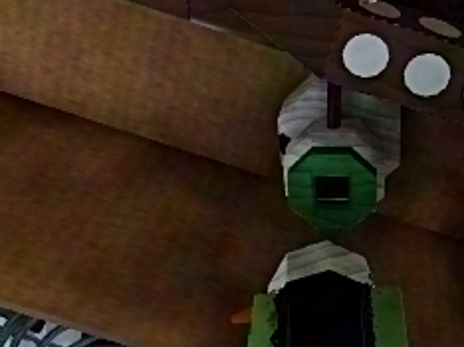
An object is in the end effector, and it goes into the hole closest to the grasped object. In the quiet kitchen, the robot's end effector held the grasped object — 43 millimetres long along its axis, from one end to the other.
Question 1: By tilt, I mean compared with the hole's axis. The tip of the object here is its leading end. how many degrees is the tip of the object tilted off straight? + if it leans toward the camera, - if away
-6.0°
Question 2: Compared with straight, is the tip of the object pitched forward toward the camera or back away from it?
The tip is pitched back away from the camera.
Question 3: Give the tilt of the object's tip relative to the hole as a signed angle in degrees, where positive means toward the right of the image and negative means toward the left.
-6.5°
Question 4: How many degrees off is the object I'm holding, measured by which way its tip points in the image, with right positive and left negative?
-6.5°
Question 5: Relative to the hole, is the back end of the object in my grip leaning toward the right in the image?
Yes
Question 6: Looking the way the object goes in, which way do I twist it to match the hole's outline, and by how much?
Clockwise, 15.9°
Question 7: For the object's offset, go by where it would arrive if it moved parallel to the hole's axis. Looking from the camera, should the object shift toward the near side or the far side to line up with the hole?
Near side
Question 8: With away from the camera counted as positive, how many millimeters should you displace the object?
-5.5 mm
